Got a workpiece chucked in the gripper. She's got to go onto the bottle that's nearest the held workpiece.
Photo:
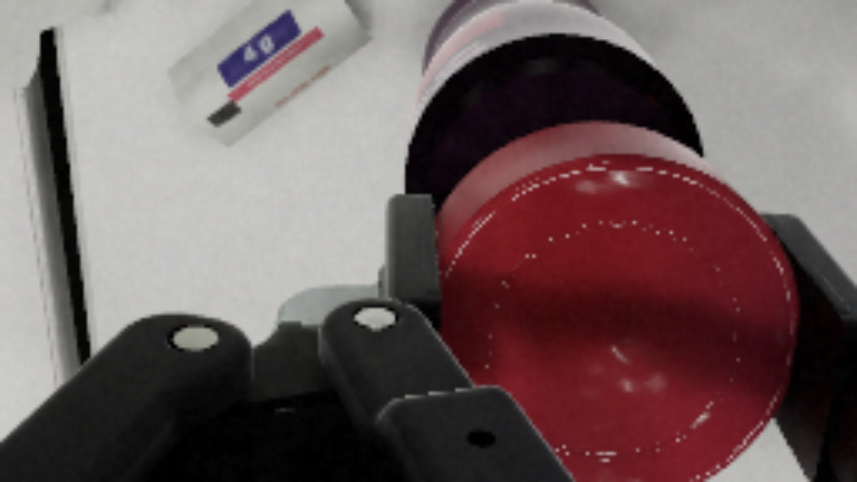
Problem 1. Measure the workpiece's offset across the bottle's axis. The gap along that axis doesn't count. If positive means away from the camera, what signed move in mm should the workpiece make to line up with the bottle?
-9 mm
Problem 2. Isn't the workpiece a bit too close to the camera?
No
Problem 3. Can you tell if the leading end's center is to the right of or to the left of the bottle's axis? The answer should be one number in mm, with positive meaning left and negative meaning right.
0
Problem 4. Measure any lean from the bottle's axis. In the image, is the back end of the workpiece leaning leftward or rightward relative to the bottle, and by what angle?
Rightward, 2°
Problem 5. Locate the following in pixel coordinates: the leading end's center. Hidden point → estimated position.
(588, 287)
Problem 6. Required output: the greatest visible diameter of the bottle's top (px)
273
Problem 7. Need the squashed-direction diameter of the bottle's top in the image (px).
254
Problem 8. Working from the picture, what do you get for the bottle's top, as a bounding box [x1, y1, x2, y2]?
[425, 71, 696, 328]
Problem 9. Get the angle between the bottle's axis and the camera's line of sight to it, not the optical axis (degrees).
19
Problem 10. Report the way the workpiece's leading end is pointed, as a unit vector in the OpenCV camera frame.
[0.00, -0.25, 0.97]
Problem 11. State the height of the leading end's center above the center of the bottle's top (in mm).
14
